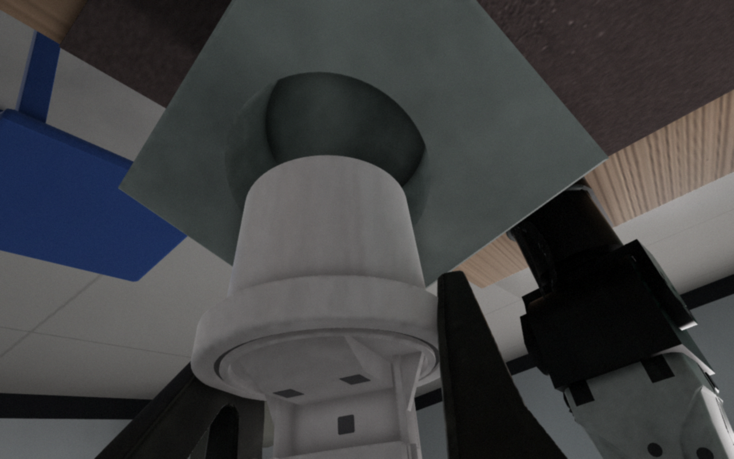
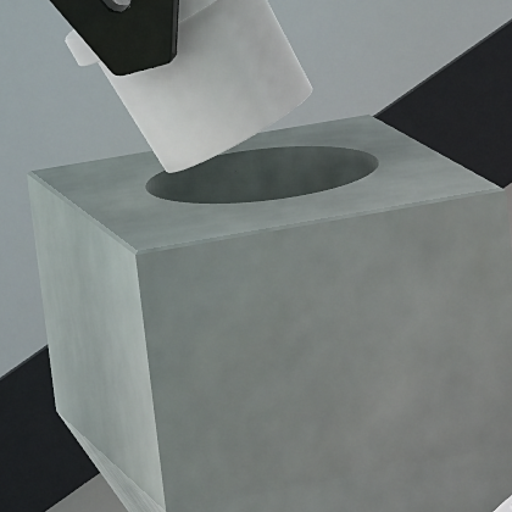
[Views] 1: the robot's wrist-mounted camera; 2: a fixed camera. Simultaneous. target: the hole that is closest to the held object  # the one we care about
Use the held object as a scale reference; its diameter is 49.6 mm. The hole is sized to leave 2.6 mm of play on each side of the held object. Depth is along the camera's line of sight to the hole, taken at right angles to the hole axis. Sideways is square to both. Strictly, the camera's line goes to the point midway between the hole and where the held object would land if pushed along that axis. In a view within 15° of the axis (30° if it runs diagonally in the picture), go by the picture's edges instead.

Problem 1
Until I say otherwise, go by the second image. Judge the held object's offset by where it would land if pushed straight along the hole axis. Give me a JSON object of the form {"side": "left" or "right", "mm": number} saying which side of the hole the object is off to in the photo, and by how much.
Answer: {"side": "left", "mm": 4.1}

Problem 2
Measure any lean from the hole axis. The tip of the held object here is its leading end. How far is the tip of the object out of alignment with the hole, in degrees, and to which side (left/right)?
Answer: 23 degrees, right

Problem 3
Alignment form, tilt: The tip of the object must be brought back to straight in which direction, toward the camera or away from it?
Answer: The tip must be brought back 4° away from the camera.
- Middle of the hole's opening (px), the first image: x=326, y=180
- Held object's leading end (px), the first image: x=327, y=213
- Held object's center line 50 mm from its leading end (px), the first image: x=331, y=438
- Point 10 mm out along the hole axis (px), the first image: x=319, y=198
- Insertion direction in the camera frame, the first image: [0.09, -0.53, 0.84]
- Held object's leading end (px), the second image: x=239, y=130
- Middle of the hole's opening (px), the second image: x=262, y=174
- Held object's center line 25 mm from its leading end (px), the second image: x=186, y=37
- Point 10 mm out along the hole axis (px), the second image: x=257, y=132
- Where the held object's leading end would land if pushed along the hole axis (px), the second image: x=244, y=176
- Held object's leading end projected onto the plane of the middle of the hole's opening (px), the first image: x=334, y=193
